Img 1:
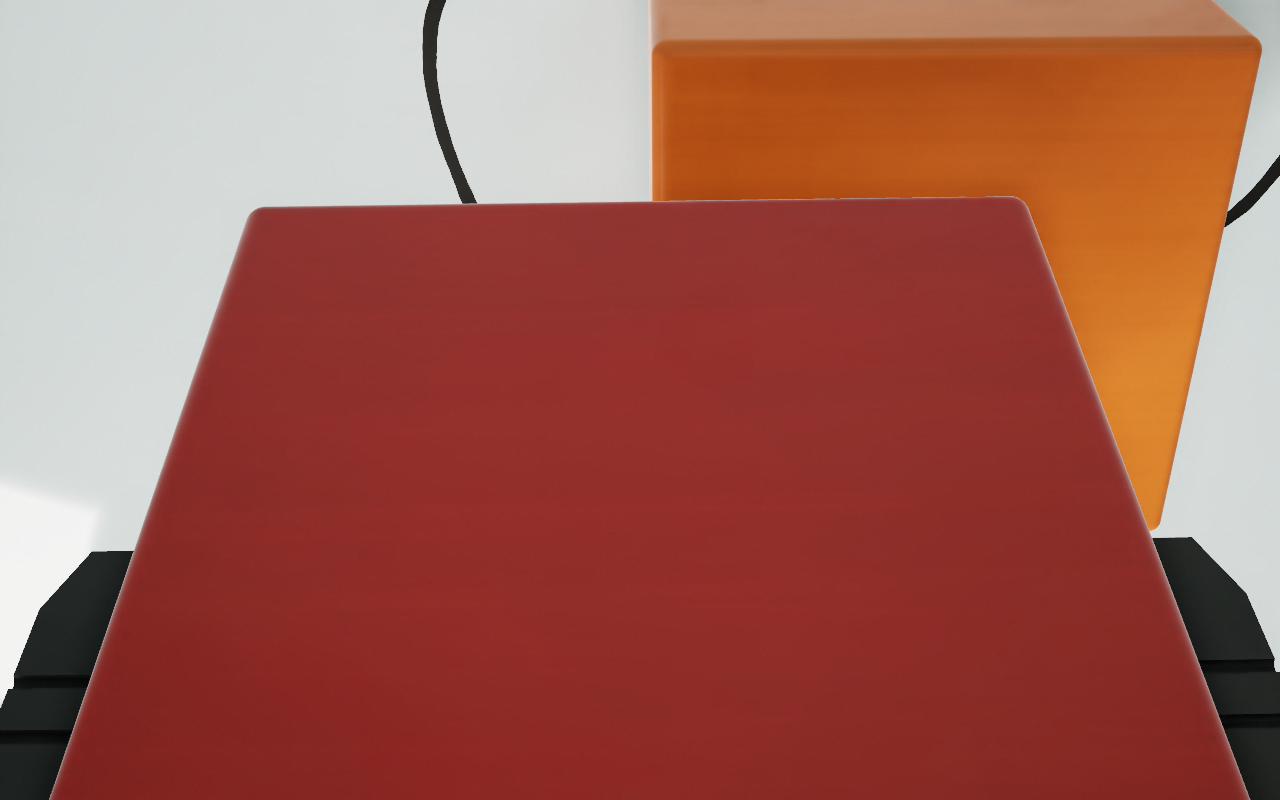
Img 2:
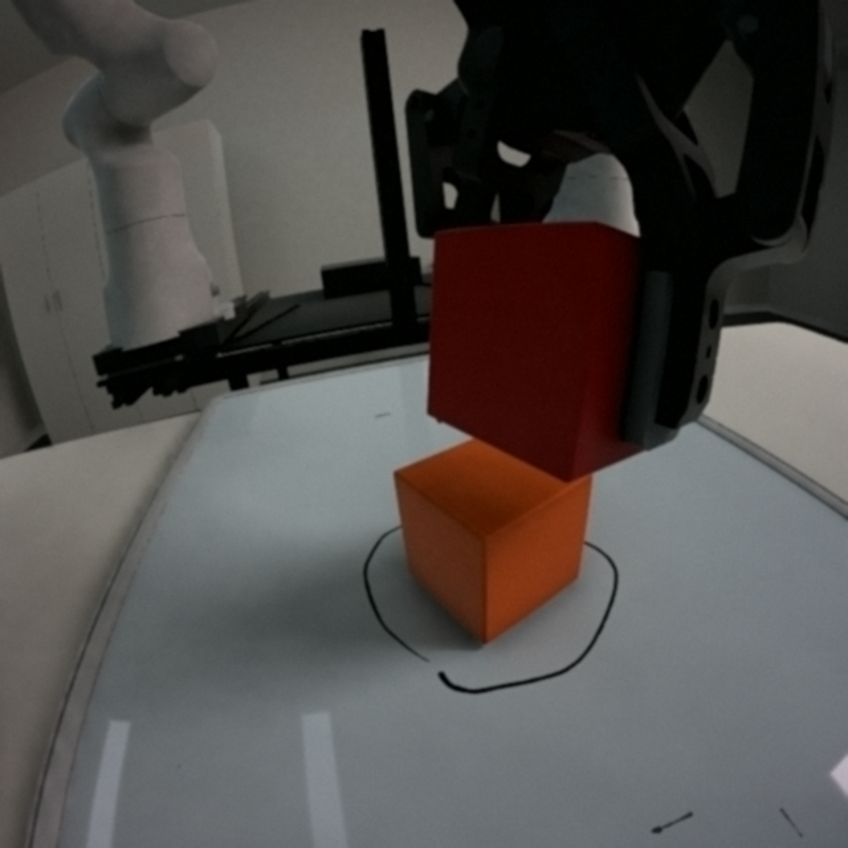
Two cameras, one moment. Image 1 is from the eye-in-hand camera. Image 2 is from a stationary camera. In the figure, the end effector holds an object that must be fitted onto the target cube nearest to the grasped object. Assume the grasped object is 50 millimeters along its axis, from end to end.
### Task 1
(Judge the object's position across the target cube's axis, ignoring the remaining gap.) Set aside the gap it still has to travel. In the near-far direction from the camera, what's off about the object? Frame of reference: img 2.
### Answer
It's too near the camera.
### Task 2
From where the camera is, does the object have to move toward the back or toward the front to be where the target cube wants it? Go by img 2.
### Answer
back
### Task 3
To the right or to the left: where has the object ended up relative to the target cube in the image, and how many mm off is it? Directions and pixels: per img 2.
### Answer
To the right, 18 mm
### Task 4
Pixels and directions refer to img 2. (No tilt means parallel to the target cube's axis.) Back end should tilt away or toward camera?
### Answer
toward
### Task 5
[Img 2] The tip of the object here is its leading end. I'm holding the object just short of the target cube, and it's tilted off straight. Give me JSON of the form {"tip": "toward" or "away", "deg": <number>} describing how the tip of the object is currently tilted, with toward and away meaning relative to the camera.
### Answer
{"tip": "toward", "deg": 8}
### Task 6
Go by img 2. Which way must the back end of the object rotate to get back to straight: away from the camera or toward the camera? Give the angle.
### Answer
Toward the camera, 8°
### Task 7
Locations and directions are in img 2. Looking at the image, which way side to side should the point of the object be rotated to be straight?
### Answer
Right
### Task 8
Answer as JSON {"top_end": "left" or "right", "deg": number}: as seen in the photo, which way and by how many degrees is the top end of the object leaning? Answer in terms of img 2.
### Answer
{"top_end": "right", "deg": 7}
